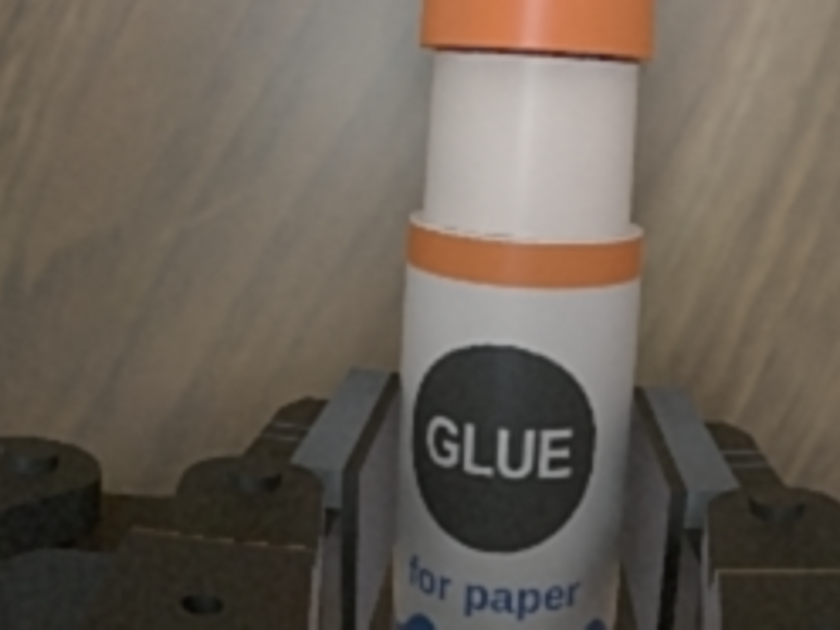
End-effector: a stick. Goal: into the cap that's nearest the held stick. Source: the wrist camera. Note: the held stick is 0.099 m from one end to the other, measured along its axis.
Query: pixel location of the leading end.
(536, 59)
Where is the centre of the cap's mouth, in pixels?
(536, 54)
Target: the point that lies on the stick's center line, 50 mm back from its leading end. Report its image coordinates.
(512, 452)
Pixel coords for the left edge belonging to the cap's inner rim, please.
(430, 47)
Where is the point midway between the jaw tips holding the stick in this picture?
(512, 471)
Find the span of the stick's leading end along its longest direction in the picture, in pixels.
204 px
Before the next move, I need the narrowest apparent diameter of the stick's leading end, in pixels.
7 px
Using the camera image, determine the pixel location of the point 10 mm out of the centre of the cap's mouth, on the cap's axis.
(531, 137)
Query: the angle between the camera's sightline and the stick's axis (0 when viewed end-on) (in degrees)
88°
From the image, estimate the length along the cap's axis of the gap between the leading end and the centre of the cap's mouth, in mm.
1 mm
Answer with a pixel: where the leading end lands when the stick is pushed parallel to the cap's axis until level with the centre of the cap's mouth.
(536, 55)
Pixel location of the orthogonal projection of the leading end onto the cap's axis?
(535, 59)
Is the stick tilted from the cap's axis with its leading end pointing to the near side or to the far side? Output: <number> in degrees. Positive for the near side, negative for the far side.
0
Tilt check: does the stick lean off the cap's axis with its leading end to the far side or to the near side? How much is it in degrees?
0°
